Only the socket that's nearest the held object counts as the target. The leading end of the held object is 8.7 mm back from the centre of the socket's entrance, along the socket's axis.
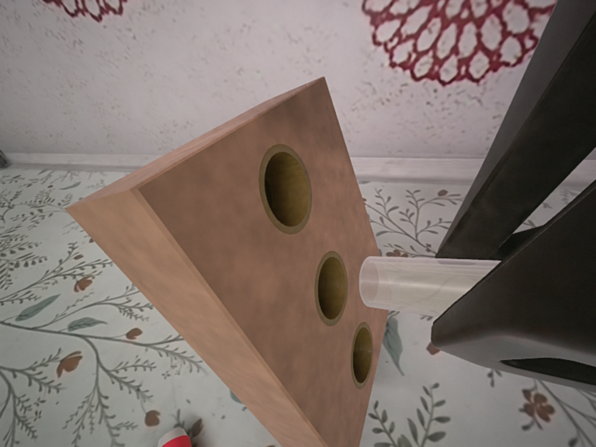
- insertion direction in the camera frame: [-0.83, 0.07, 0.55]
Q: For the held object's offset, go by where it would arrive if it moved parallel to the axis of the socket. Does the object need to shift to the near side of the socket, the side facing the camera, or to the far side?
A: near
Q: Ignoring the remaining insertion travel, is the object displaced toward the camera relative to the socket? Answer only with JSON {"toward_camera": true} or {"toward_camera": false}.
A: {"toward_camera": false}
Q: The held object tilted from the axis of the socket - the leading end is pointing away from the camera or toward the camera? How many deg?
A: away, 6°
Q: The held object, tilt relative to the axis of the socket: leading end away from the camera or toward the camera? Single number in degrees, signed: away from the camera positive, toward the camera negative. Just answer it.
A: 6
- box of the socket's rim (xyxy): [317, 256, 345, 319]
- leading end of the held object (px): [370, 281]
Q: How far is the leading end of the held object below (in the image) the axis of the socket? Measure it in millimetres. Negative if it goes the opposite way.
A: -2.4
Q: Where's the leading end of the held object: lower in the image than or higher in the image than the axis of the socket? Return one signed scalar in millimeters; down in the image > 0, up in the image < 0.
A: -2.4
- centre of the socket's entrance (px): [332, 287]
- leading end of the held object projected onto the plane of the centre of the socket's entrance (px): [344, 280]
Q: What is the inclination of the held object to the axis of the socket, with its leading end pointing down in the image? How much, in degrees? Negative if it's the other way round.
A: -2
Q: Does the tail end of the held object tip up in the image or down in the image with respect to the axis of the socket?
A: down
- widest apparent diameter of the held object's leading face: 50 px
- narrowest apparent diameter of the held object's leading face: 21 px
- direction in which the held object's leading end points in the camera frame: [-0.77, 0.05, 0.63]
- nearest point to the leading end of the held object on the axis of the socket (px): [360, 289]
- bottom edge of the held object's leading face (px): [369, 306]
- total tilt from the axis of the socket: 6°
